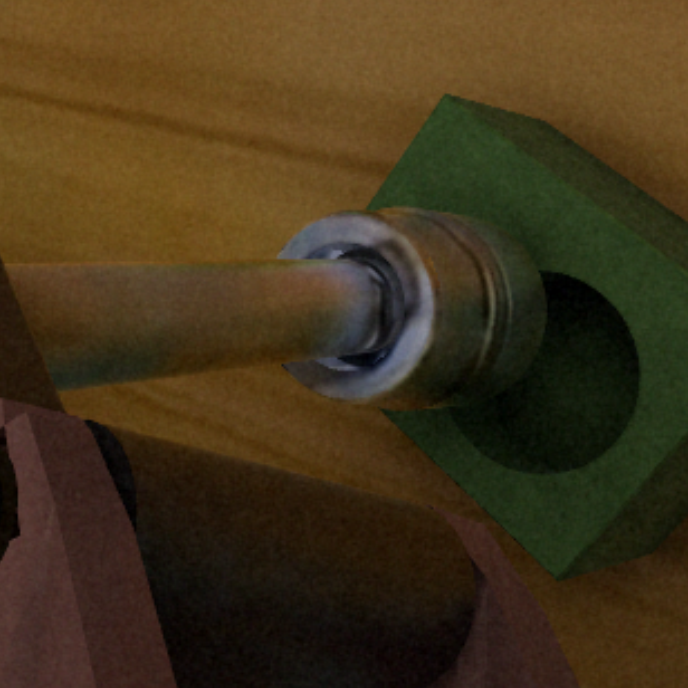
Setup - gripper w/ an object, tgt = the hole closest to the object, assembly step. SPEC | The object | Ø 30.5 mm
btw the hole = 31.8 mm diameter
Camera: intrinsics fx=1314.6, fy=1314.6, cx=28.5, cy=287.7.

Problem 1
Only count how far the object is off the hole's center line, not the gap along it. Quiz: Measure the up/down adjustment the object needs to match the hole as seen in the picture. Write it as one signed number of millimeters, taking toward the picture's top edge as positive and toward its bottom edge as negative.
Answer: -9.8 mm
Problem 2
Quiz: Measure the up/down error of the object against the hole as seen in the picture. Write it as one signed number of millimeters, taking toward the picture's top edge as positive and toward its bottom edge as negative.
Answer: +9.8 mm
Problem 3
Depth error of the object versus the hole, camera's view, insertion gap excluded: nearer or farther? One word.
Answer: farther
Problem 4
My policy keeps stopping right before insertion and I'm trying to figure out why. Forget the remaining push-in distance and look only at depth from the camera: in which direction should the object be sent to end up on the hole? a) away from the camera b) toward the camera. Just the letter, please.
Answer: b
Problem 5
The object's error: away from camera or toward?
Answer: Away from the camera.
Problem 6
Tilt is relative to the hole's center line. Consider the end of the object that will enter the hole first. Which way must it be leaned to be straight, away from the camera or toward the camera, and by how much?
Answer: Toward the camera, 3°
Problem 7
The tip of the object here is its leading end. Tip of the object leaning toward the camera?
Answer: No
